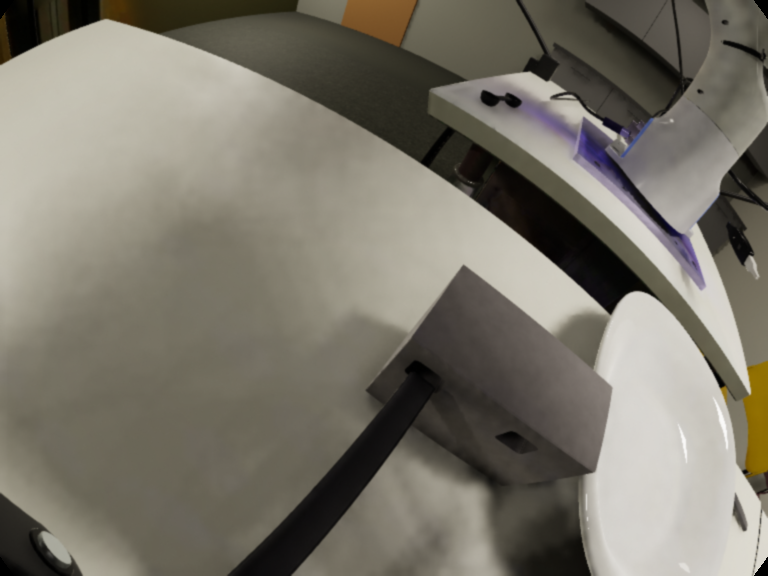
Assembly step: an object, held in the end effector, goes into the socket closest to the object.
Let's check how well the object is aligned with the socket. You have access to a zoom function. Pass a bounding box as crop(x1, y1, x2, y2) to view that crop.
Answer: crop(300, 340, 490, 530)
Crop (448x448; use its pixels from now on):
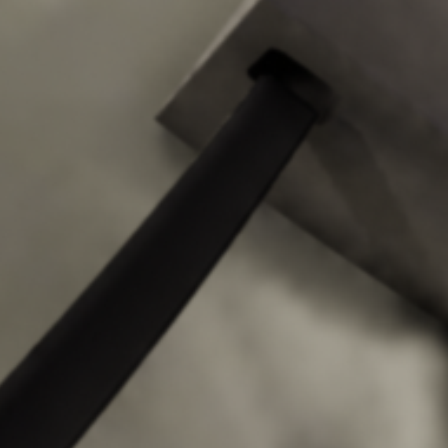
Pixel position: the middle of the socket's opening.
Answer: [296, 88]
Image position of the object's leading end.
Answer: [286, 100]
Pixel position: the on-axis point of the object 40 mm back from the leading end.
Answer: [77, 364]
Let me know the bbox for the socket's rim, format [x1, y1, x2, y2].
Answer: [243, 43, 354, 128]
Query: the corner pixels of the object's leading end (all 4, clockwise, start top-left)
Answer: [266, 68], [324, 111], [304, 130], [250, 90]
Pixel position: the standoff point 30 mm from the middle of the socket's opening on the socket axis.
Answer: [163, 281]
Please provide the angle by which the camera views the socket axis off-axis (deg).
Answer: 61.2°
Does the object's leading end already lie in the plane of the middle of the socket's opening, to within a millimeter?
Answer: no
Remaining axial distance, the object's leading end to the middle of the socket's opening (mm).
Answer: 3 mm
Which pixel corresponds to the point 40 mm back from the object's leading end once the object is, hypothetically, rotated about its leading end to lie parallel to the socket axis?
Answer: [91, 373]
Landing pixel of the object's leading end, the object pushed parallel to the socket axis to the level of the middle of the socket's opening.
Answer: [299, 81]
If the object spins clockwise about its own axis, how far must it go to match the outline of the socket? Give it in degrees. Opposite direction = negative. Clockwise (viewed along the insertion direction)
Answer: 5.8
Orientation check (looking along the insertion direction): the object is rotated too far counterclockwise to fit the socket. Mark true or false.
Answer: True
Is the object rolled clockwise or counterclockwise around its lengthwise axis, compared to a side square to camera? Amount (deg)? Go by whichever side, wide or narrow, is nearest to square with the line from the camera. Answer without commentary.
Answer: clockwise, 2.3°
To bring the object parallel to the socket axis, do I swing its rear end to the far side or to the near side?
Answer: near side
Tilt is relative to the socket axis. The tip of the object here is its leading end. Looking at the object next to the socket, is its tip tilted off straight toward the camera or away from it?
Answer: Its tip is tilted off toward the camera.
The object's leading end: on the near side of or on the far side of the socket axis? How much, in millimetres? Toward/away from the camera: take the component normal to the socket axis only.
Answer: near side, 2 mm
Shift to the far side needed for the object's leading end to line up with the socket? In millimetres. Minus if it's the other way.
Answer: 2
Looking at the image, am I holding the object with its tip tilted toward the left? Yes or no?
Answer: No
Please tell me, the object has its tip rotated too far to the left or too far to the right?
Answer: Too far to the right.
